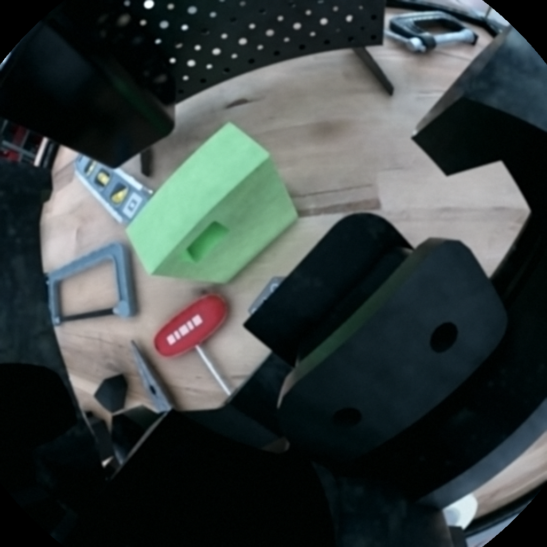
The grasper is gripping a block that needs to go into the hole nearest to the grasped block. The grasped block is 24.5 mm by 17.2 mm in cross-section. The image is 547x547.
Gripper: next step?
Tilt the block's back end 12° away from the camera, pivoting on its leading end. Turn it 20° clockwise, as seen from its back end. Shift the block 10.2 mm left and 13.9 mm toward the camera. Then slide it straight in.
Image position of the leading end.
(269, 292)
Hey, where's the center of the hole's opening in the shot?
(204, 243)
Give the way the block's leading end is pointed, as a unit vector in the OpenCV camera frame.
[-0.60, -0.69, 0.41]
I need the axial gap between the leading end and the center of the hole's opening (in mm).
36.8 mm
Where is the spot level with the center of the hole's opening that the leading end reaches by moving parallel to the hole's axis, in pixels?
(227, 240)
